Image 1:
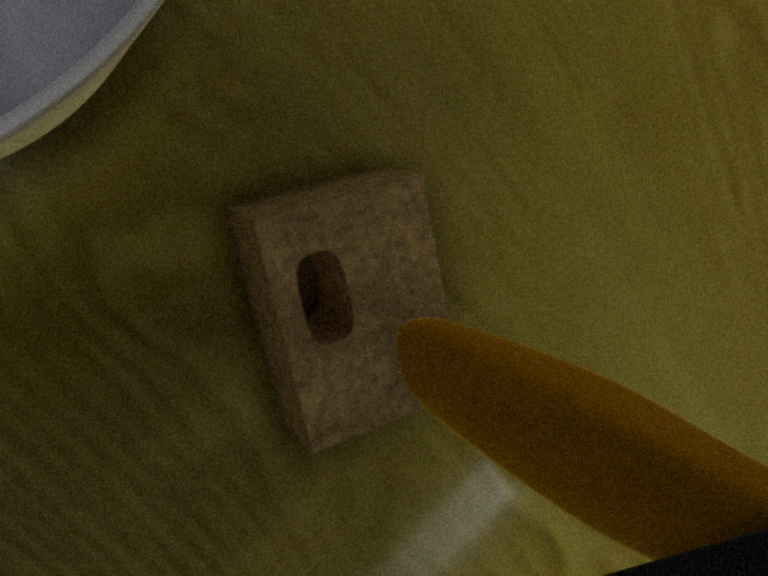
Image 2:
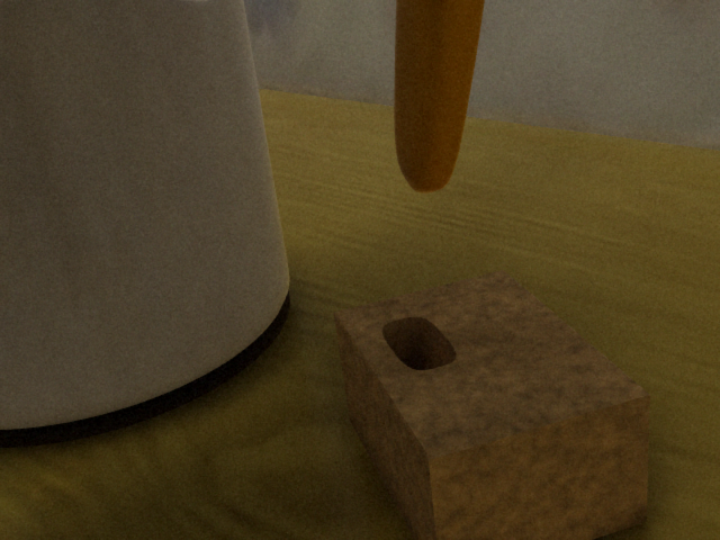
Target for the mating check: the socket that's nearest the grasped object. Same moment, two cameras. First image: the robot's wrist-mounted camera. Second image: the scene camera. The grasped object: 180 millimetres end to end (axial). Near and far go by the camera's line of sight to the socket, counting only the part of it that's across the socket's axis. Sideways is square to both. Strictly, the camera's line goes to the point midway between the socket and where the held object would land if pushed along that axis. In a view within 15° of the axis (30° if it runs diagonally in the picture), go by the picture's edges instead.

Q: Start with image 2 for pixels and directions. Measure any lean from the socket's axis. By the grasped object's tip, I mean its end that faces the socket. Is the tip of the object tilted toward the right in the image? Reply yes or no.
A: no

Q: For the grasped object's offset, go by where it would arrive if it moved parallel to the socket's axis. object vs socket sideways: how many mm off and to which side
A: 4 mm, right

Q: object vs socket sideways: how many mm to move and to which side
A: 4 mm, left

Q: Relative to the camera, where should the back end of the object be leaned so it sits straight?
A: Away from the camera

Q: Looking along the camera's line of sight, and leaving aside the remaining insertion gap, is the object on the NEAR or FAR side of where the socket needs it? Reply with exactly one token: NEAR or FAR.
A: NEAR

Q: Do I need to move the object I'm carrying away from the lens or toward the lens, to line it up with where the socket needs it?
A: I need to move it away from the lens.

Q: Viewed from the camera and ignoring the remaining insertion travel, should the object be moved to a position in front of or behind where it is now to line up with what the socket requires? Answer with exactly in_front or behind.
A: behind
